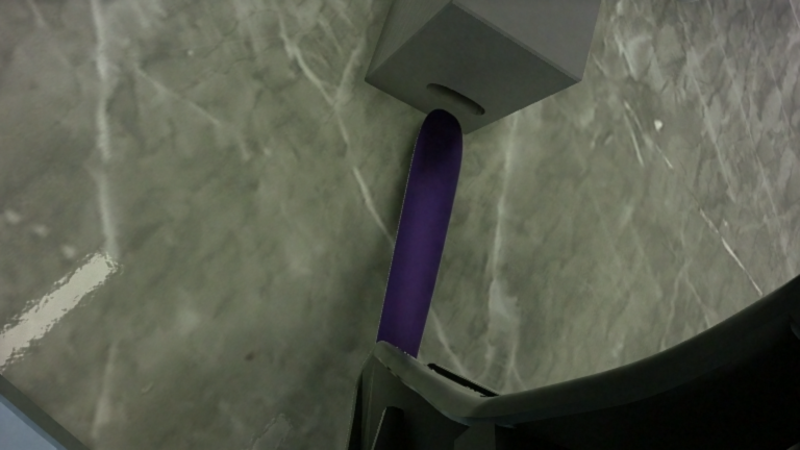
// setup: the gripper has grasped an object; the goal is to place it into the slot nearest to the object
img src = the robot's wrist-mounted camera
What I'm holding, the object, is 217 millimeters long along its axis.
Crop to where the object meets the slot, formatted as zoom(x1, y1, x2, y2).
zoom(330, 0, 550, 220)
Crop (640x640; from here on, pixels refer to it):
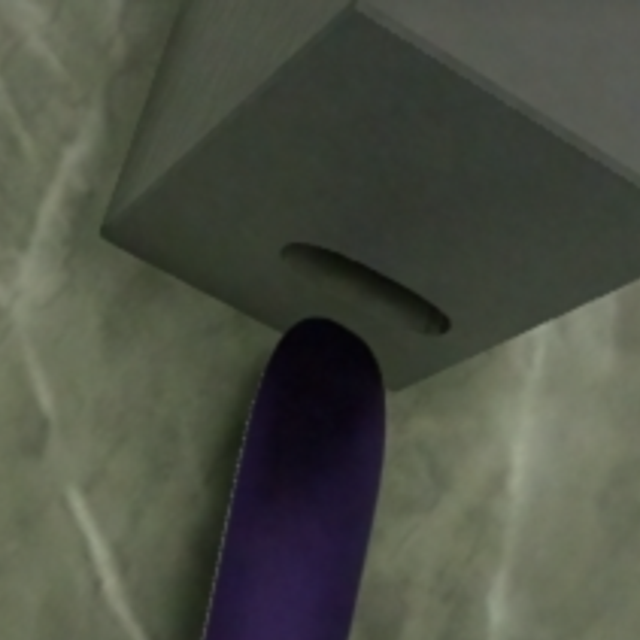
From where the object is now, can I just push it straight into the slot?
Not yet. Tilt the object's rear end 4 degrees left and 12 degrees to the far side, pivoting on its leading end. Move the object 3 mm to the near side. Then guide it straight in.
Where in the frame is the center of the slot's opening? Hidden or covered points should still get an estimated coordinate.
(366, 290)
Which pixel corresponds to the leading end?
(339, 330)
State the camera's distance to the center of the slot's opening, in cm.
19.0 cm
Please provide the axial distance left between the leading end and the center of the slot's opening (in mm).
5 mm
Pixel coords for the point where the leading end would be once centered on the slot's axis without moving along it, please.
(356, 324)
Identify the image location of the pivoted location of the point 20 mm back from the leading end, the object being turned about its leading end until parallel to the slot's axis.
(292, 485)
